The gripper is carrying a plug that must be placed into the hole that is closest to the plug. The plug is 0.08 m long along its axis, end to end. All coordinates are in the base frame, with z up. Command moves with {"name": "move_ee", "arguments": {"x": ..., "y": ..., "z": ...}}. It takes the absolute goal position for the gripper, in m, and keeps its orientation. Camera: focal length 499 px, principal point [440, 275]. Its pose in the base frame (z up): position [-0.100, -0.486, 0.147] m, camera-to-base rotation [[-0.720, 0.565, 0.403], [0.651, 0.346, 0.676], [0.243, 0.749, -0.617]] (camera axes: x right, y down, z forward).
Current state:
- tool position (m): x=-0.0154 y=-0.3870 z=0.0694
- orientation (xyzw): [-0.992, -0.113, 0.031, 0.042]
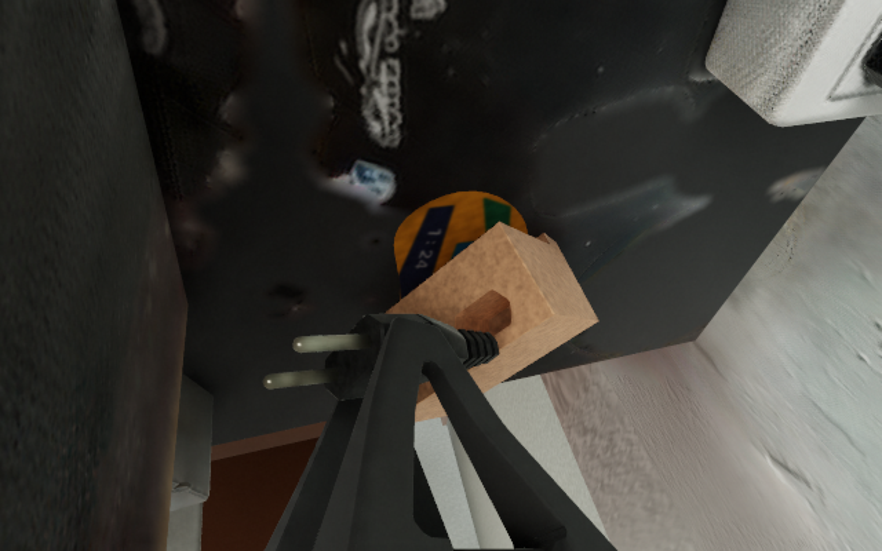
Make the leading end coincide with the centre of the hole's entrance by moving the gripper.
{"name": "move_ee", "arguments": {"x": -0.0177, "y": -0.3885, "z": 0.0589}}
